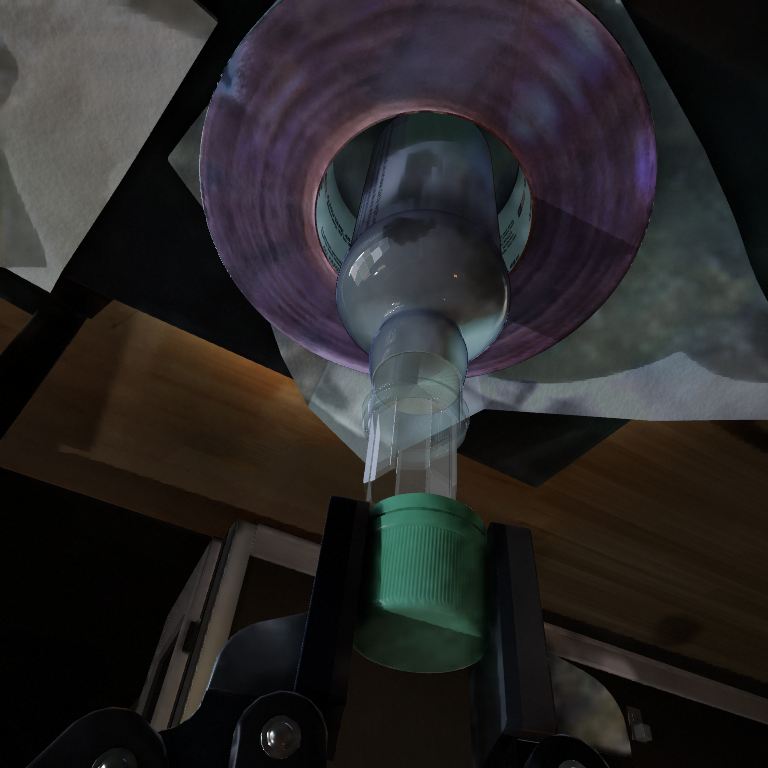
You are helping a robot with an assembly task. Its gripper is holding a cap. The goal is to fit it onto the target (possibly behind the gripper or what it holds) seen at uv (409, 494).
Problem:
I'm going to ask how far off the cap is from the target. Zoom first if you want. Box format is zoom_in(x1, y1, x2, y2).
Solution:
zoom_in(280, 370, 590, 680)
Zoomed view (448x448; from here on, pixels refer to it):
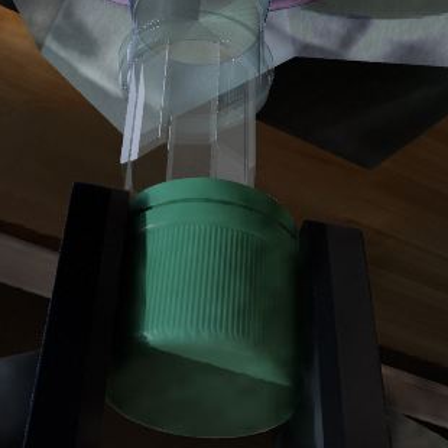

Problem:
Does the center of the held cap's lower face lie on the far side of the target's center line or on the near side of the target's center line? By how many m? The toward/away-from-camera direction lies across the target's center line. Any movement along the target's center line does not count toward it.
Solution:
Far side, 0.0003 m

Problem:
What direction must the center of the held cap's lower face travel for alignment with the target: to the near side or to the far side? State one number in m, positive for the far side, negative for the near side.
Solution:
-0.0003

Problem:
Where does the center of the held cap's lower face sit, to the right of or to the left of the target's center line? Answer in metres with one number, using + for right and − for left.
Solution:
0.0031

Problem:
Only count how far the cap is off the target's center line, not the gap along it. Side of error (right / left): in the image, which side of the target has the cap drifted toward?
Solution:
Right

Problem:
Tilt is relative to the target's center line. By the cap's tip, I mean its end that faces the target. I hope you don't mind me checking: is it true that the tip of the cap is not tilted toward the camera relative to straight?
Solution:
Yes

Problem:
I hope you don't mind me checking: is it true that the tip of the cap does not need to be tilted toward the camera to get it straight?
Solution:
No
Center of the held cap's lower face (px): (207, 234)
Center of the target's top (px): (187, 179)
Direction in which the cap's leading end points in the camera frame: [0.10, -0.65, 0.75]
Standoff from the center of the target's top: 0.0086 m
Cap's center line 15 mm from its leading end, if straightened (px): (202, 339)
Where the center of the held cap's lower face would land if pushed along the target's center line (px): (209, 181)
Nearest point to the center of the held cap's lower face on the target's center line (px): (184, 231)
